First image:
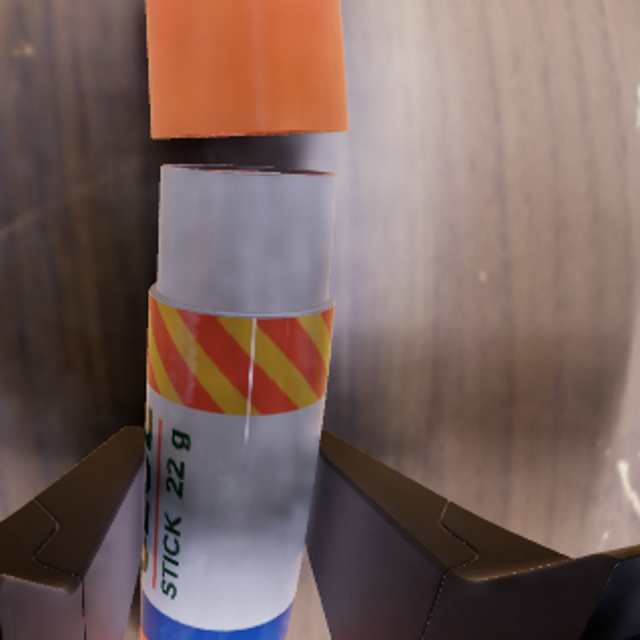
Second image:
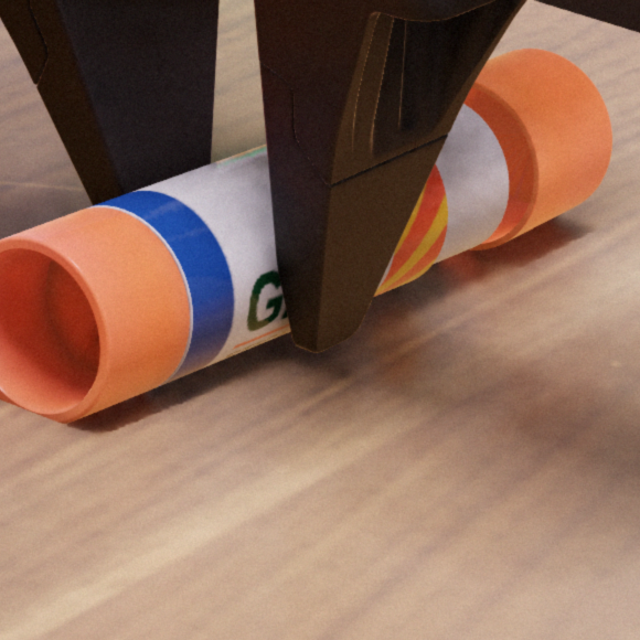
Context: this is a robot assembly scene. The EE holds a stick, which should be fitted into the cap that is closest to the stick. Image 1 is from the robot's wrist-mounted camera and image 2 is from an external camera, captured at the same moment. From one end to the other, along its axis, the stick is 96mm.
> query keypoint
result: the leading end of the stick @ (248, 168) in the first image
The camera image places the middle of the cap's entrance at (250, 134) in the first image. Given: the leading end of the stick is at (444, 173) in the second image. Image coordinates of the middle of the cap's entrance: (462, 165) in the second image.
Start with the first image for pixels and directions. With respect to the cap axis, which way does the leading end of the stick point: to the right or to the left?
right
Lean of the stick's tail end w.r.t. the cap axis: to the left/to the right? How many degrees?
5° left
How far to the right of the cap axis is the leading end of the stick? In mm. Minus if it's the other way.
0
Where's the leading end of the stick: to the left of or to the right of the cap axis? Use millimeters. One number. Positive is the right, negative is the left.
0
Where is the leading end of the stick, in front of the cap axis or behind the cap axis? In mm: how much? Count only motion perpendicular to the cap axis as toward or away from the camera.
0 mm
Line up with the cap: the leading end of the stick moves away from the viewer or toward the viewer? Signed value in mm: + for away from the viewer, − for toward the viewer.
0
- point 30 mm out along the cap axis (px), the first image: (256, 342)
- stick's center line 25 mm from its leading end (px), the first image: (239, 340)
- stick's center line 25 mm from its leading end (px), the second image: (347, 210)
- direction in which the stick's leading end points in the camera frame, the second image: [0.56, -0.27, 0.78]
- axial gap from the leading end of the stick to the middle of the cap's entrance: 5 mm
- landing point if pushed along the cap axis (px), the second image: (460, 165)
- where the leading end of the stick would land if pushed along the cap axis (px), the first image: (247, 134)
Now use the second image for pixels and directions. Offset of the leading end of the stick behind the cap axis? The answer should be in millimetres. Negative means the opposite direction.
0
